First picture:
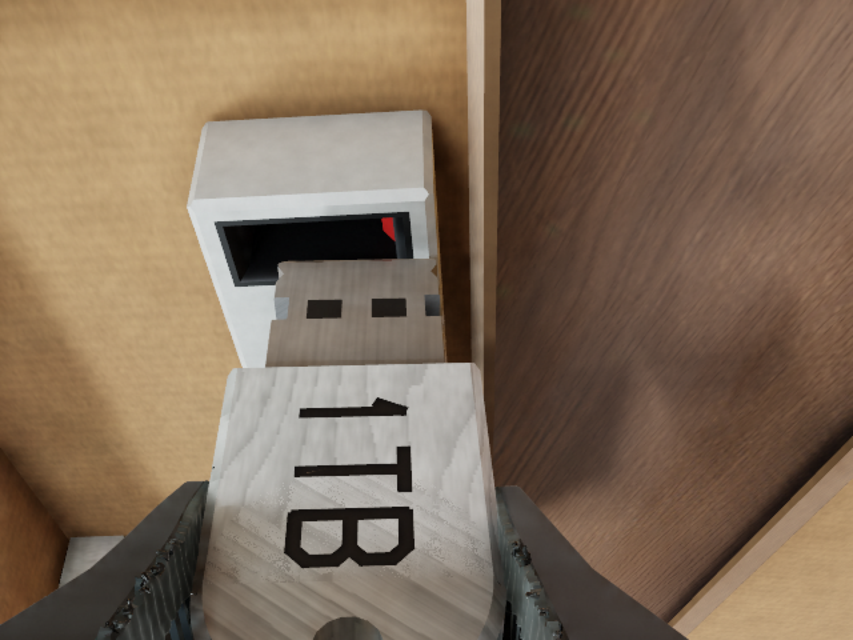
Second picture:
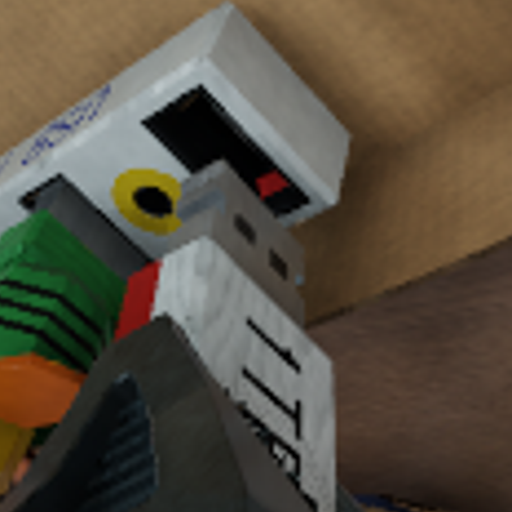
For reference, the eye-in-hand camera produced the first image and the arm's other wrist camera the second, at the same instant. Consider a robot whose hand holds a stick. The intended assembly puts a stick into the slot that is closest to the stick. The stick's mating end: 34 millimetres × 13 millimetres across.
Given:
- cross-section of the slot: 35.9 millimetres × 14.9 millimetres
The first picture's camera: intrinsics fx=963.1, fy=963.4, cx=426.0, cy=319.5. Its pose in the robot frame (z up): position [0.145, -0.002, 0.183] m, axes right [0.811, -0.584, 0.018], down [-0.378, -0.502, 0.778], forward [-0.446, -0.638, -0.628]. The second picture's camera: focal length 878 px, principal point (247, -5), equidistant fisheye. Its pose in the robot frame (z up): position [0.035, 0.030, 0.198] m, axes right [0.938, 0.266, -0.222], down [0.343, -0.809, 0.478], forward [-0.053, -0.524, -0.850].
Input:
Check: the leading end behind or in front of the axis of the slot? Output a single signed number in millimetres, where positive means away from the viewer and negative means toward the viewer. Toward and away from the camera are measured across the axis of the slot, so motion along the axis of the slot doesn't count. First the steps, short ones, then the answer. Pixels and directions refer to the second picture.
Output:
The second picture: leading end at (243, 212), slot at (226, 162)
The first picture: leading end at (359, 279), slot at (318, 250)
Let g be the gap along the axis, d the offset away from the second picture's camera, and s the offset to the right in the second picture
s ≈ 8.4 mm
In the second picture it looks 10.0 mm out along the axis: 0.67 g + 0.74 d - 0.02 s = 10.0
In the first picture it looks 9.3 mm across the axis (right is positive): 0.7 d + 0.72 s = 9.3
Solving: g = 10.0 mm, d = 4.6 mm
Final answer: 4.6
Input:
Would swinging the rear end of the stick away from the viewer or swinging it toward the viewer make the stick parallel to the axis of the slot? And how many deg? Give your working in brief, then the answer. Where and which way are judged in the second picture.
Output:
Leading end at (243, 212)
50 mm back along its center line: (230, 360)
If it were straight, that would be at (189, 371)
The difference has a component of 19.9 px toward the viewer
At about 2.76 px/mm, that's 19.9 / 2.76 = 7.2 mm
Its rear end leans asin(7.2 / 50) = 8° that way, so its leading end points away from the viewer
Final answer: Away, 8°
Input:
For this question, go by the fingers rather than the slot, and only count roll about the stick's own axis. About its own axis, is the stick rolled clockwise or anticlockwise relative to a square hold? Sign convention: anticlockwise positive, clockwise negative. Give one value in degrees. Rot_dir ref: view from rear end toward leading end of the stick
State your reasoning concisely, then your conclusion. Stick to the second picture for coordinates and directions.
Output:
Across its leading end, its midline runs from (223, 223) to (264, 200)
Square in the fingers, that would run from (223, 223) to (264, 201)
So it's rolled about 0°
Final answer: 0
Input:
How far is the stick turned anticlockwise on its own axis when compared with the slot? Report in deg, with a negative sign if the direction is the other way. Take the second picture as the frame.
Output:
-4
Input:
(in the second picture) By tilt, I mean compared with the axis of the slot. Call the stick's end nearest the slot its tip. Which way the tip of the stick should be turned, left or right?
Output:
It should be turned to the right.
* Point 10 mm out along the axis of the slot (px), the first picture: (315, 284)
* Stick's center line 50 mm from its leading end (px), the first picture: (355, 447)
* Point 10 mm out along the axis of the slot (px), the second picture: (216, 188)
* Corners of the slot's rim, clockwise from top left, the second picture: (149, 123), (200, 92), (302, 199), (250, 224)
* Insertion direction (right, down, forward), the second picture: [0.22, -0.48, 0.85]
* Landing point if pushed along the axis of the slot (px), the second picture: (252, 186)
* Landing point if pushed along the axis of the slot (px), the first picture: (360, 247)
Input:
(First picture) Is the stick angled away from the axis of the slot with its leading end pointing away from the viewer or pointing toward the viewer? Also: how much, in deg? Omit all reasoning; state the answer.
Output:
Away, 11°
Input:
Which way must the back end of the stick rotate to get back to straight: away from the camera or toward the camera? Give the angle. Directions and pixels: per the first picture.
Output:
Away from the camera, 11°
